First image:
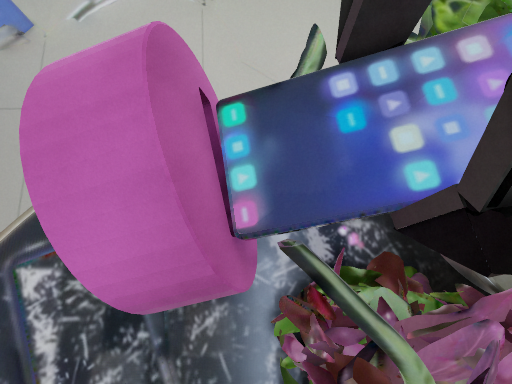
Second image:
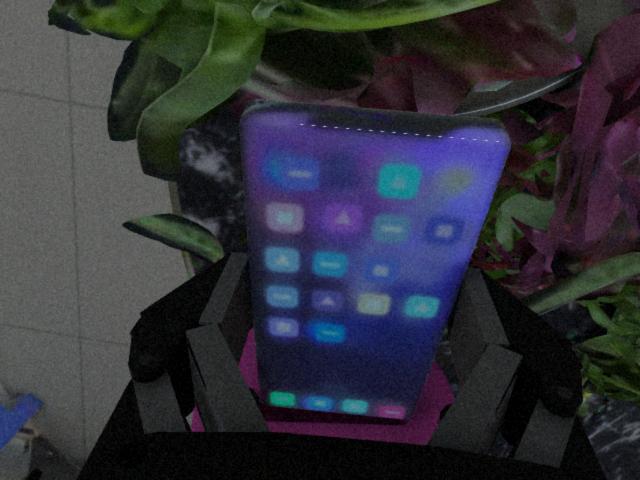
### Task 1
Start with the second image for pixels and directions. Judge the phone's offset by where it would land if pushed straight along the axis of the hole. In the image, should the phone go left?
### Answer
Yes
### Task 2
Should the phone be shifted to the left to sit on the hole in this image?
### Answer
Yes
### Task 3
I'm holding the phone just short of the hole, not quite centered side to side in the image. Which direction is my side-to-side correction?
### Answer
Leftward.
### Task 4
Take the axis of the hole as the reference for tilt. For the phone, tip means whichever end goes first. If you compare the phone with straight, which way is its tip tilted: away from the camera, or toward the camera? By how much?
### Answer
Away from the camera, 2 degrees
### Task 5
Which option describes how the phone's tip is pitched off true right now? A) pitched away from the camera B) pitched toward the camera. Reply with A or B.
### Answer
A
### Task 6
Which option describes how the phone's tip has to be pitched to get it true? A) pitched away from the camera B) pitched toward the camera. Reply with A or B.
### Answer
B
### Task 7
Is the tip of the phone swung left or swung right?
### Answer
It's swung left.
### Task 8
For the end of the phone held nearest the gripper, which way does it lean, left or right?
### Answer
right
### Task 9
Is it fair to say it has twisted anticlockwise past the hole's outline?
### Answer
No
